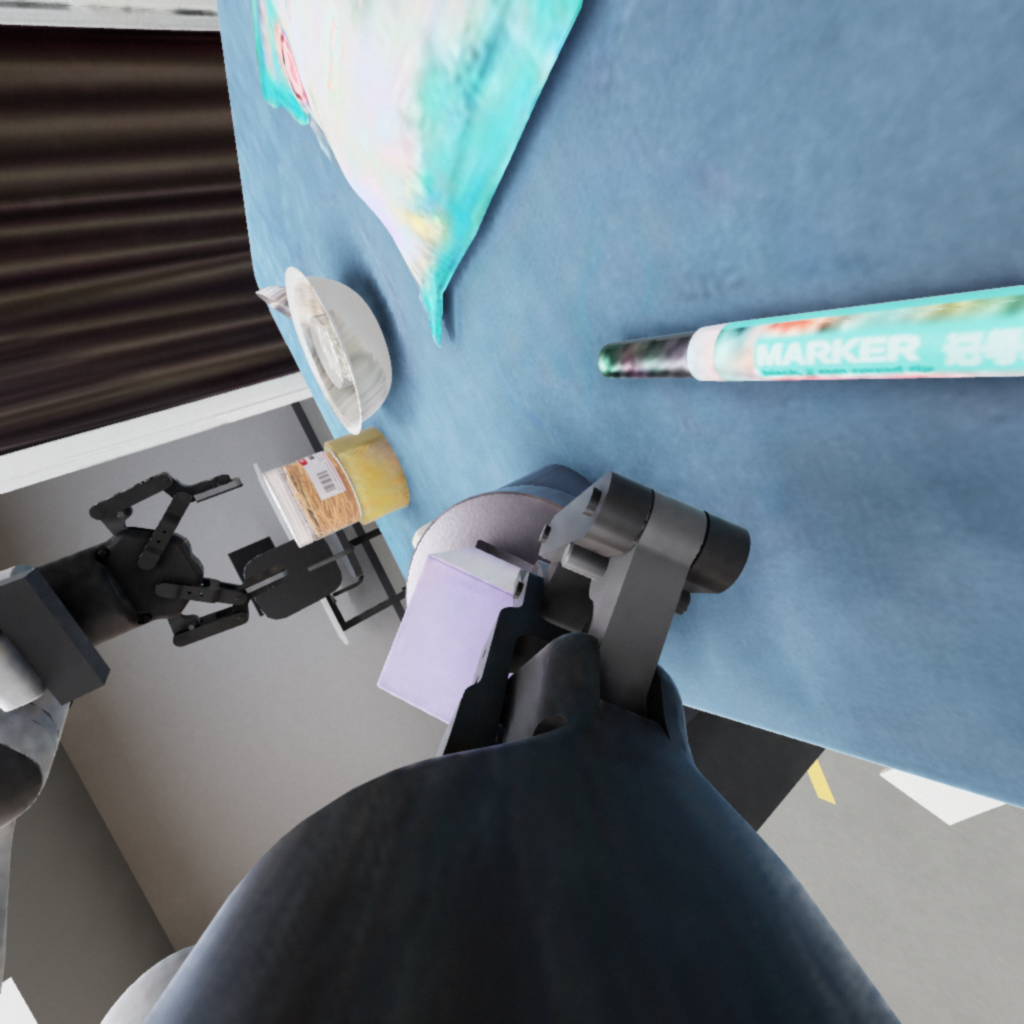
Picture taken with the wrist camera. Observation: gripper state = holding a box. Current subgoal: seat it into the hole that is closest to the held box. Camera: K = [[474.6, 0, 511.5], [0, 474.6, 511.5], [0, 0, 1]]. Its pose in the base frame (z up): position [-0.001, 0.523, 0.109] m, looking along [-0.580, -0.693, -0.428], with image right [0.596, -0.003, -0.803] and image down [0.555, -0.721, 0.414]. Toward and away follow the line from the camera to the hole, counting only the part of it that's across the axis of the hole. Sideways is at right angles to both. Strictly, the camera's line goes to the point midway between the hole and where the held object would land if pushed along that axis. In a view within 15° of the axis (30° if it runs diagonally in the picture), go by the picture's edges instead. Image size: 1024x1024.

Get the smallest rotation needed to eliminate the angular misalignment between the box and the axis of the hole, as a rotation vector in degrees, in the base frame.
[12, -5, -3]
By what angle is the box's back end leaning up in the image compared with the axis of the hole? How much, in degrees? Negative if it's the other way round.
1
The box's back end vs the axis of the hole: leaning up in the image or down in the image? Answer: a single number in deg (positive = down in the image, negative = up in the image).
-1
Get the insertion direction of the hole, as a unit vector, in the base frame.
[-0.39, -0.53, -0.75]
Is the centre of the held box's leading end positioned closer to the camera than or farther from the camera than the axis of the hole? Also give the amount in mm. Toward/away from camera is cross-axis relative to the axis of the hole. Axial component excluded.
Farther, 1 mm
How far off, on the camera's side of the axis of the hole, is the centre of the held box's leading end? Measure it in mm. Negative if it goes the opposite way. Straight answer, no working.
-1
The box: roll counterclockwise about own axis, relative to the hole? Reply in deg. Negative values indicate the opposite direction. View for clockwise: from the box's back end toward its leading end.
0
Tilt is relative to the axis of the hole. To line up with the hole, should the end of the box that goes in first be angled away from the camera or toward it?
toward
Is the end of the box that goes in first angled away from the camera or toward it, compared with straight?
away
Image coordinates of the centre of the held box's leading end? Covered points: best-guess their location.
(500, 622)
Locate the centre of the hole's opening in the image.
(509, 613)
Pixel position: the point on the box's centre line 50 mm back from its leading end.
(463, 652)
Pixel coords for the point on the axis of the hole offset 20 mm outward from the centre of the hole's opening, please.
(491, 629)
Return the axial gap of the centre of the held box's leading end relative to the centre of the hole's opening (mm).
9 mm
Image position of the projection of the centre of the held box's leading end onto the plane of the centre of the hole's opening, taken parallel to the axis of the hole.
(508, 614)
